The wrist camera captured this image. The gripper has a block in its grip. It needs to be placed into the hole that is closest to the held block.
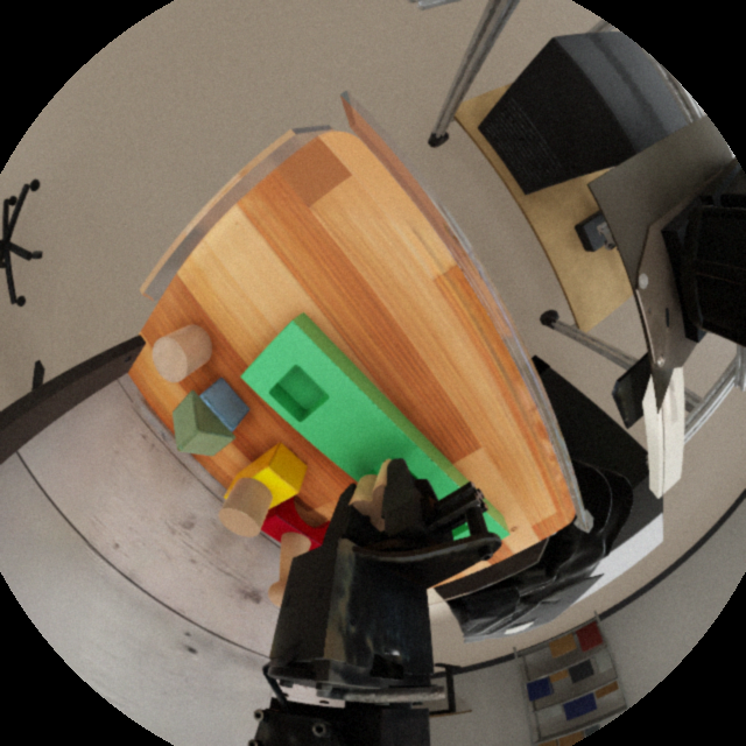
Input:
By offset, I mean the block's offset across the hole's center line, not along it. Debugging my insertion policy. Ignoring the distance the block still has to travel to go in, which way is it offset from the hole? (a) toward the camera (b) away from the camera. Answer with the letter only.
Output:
a
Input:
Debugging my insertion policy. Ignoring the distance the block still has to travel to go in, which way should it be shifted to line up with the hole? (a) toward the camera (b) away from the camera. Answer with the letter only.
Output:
b
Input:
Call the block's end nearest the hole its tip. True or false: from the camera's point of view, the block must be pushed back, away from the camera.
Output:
True
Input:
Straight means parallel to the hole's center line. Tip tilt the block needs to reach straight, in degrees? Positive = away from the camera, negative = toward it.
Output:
-10°
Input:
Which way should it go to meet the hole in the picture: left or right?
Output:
Right
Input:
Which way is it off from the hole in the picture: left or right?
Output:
Left
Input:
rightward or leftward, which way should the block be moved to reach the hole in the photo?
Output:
rightward
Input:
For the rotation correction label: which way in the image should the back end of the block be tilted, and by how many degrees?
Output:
Right, 9°
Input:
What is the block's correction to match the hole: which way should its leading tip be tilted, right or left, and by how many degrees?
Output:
Left, 9 degrees
